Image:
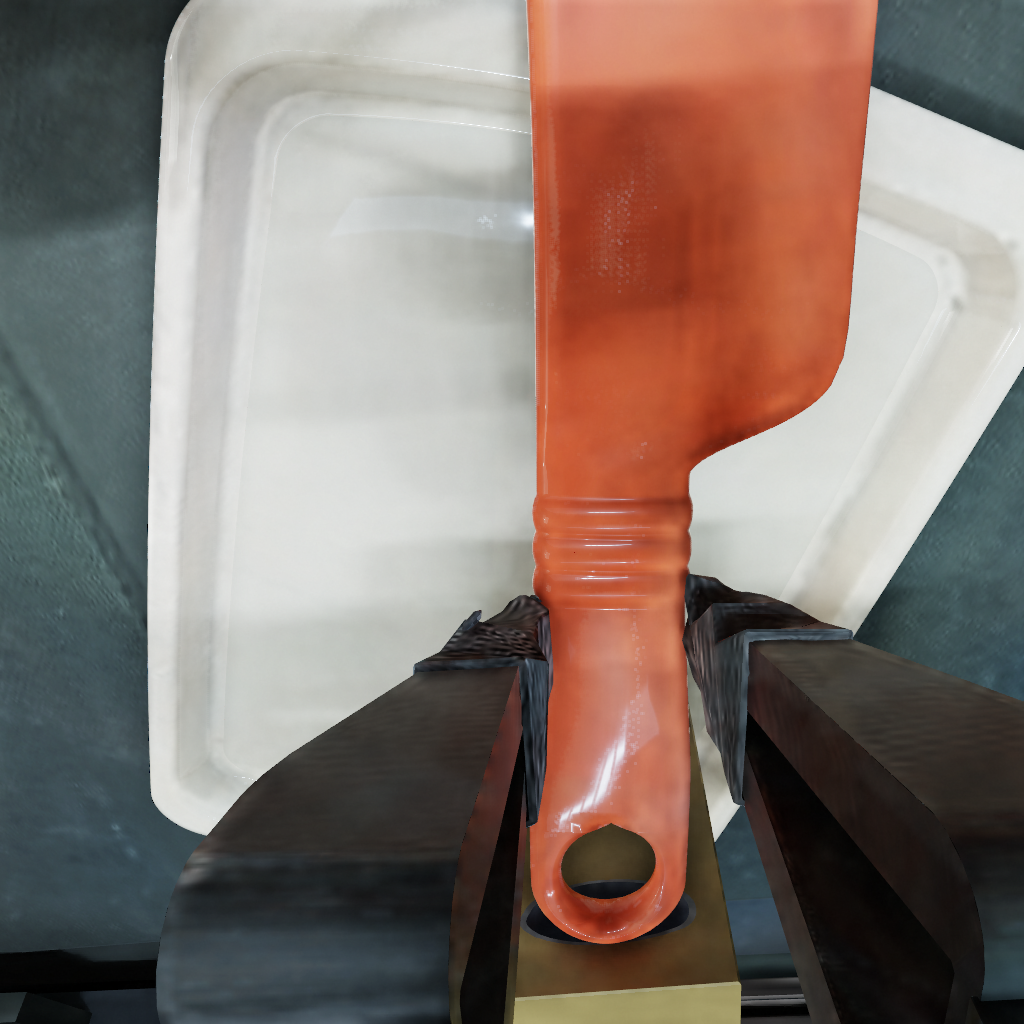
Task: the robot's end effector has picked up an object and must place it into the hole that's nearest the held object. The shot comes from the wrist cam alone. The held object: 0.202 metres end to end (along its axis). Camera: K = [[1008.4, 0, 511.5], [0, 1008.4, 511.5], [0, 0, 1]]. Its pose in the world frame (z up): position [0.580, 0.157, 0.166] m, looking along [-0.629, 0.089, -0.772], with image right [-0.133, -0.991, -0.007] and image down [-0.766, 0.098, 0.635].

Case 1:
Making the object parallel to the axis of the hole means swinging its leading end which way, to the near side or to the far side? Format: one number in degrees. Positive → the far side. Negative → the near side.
16.4
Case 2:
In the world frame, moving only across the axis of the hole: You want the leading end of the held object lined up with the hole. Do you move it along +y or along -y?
-y
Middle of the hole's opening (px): (606, 911)
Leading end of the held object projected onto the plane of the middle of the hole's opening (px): (605, 941)
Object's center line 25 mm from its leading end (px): (610, 811)
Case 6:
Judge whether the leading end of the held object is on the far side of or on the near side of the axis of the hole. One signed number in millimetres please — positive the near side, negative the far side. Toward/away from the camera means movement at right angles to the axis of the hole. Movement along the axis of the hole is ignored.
5.4
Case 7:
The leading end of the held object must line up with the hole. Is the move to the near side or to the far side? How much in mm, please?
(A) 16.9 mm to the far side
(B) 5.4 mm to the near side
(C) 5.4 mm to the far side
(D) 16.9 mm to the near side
C
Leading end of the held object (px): (603, 932)
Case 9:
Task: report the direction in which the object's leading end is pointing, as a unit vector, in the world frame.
[-0.95, 0.13, 0.29]
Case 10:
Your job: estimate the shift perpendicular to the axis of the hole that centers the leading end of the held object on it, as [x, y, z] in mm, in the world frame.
[0.0, -0.6, -5.5]
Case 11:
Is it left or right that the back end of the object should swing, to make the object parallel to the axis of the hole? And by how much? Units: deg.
8.7 degrees left
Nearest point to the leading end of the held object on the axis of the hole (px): (605, 901)
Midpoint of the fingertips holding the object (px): (612, 605)
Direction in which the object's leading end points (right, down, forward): [-0.01, 0.92, 0.38]
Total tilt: 18.5 degrees
